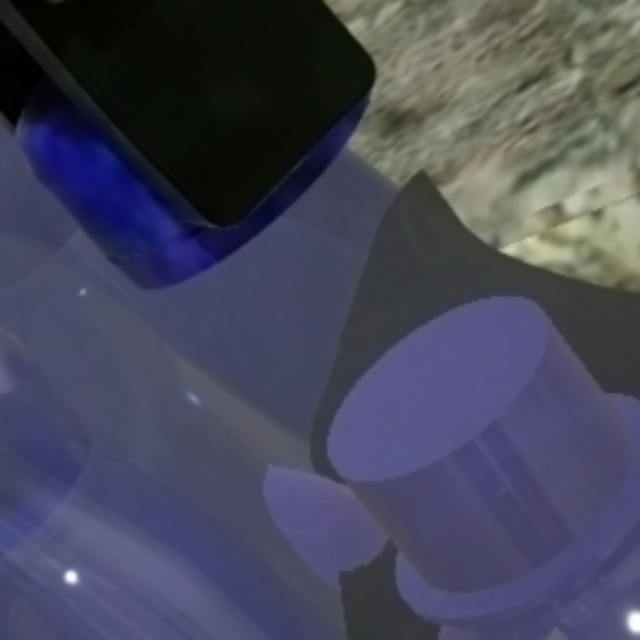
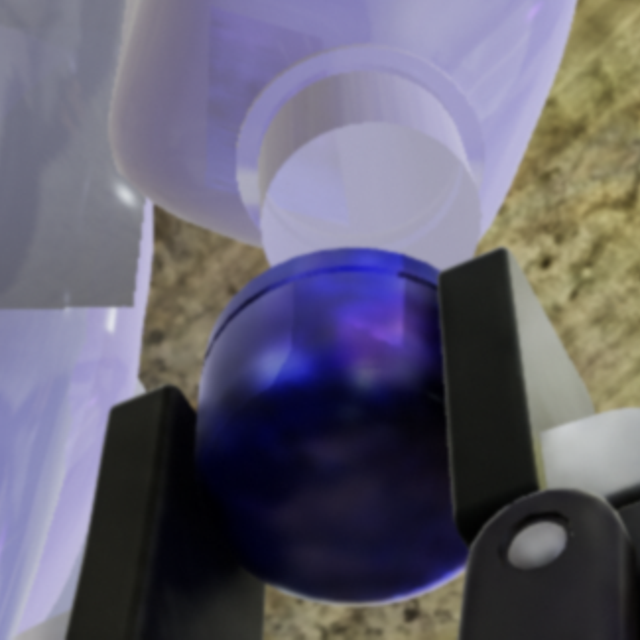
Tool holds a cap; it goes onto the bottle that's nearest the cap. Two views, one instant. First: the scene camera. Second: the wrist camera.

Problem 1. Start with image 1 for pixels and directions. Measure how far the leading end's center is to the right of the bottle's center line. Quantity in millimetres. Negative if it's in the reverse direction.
-2.0

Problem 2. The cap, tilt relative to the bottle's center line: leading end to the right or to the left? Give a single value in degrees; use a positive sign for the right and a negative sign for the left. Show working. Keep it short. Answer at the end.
Leading end at [248, 176]
10 mm back along its center line: [182, 102]
If it were straight, that would be at [189, 99]
The difference has a component of 7.7 px to the left
At about 10.49 px/mm, that's 7.7 / 10.49 = 0.7 mm
Its tail end leans asin(0.7 / 10) = 4° that way, so its leading end points to the right
=> +4

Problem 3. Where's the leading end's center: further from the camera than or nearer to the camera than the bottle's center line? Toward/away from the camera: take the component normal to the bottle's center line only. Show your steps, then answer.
Image 1: leading end at [248, 176], bottle at [435, 386]
Image 2: leading end at [353, 373], bottle at [371, 224]
Let g be the gap along the axis, d the offset away from image 1's camera, and s the offset to the right in image 1
s ≈ -2.0 mm
In image 1 it looks 27.0 mm out along the axis: 0.89 g + 0.46 d = 27.0
In image 2 it looks -4.3 mm across the axis (right is positive): -1.0 d - 0.05 s = -4.3
Solving: g = 28.1 mm, d = 4.4 mm
=> Further

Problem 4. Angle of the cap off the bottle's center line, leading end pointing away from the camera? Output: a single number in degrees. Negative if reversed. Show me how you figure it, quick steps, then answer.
Leading end at [248, 176]
10 mm back along its center line: [182, 102]
If it were straight, that would be at [189, 99]
The difference has a component of 2.7 px further from the camera
At about 3.58 px/mm, that's 2.7 / 3.58 = 0.8 mm
Its tail end leans asin(0.8 / 10) = 5° that way, so its leading end points nearer to the camera
=> -5
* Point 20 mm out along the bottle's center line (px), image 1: [323, 239]
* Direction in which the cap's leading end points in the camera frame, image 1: [0.65, 0.69, 0.33]
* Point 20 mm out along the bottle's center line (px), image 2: [385, 309]
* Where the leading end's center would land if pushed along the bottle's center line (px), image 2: [338, 246]
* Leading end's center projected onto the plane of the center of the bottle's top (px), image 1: [407, 382]
